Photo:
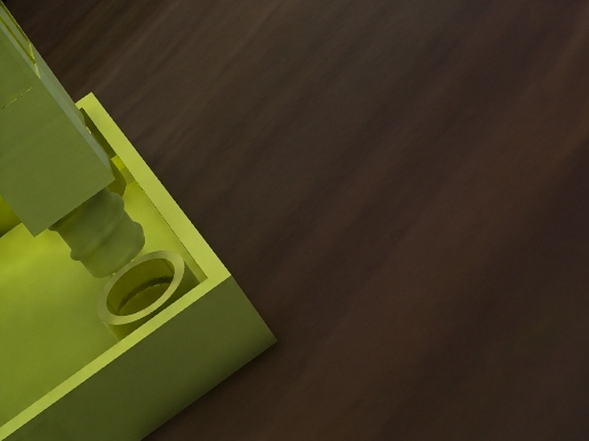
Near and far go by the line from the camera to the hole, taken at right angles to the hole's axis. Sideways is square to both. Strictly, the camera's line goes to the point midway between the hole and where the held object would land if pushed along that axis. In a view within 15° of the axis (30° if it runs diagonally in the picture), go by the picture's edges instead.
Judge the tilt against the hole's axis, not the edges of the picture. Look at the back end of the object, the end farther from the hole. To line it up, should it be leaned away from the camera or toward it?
Toward it
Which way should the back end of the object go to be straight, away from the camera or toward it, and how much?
Toward the camera, 13 degrees.
